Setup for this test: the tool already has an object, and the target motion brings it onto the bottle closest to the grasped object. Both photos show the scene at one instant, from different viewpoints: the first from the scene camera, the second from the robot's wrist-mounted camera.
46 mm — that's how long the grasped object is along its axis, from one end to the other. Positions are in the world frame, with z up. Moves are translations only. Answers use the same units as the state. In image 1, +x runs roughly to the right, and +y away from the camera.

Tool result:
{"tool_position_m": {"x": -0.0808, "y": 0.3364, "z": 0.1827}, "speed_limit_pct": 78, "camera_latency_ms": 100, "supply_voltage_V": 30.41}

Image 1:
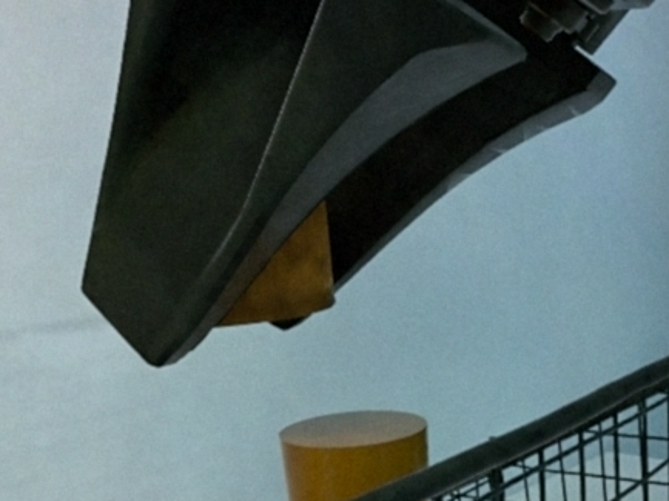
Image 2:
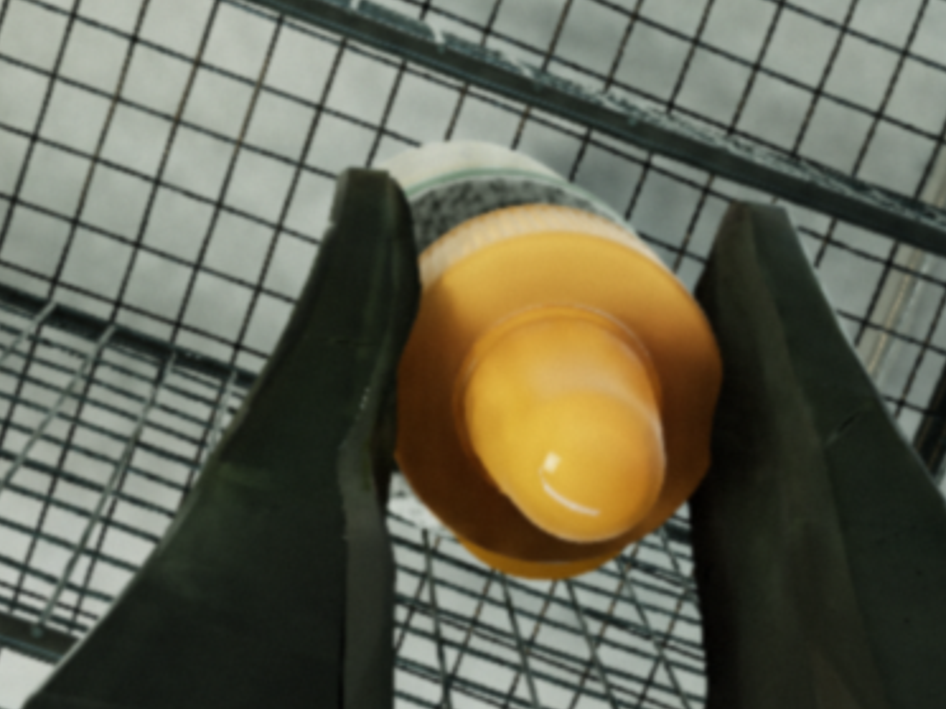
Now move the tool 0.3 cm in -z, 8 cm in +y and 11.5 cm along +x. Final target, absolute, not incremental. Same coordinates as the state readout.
{"x": 0.0342, "y": 0.4164, "z": 0.1797}

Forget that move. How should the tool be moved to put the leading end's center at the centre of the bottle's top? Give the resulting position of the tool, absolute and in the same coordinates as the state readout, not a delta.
{"x": -0.0641, "y": 0.3342, "z": 0.1624}
